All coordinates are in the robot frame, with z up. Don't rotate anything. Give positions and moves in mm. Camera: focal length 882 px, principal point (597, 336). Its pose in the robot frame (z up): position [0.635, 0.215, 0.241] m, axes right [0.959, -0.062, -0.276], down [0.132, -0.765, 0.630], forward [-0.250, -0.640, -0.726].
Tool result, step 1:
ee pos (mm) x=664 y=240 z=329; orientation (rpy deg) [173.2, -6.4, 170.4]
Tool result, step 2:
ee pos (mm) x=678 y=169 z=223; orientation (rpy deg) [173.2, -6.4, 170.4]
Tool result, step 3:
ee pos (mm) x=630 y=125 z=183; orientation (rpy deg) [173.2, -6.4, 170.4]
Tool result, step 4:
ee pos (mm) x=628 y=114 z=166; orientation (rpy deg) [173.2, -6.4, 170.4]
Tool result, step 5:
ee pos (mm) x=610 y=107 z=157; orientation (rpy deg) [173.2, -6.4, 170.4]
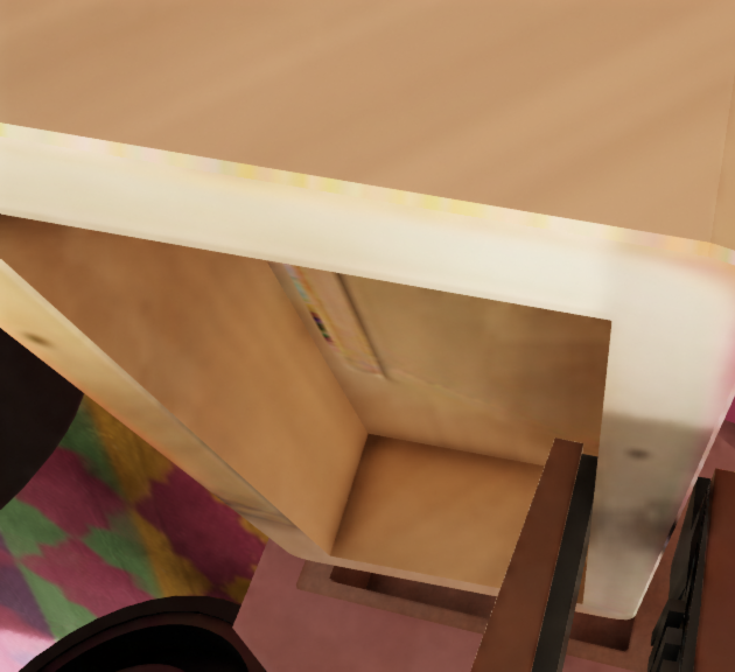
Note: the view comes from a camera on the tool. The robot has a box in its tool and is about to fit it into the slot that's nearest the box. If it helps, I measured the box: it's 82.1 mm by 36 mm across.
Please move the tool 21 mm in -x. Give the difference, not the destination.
x=-21 y=0 z=0
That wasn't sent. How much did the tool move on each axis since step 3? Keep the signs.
x=-20 y=-18 z=-26
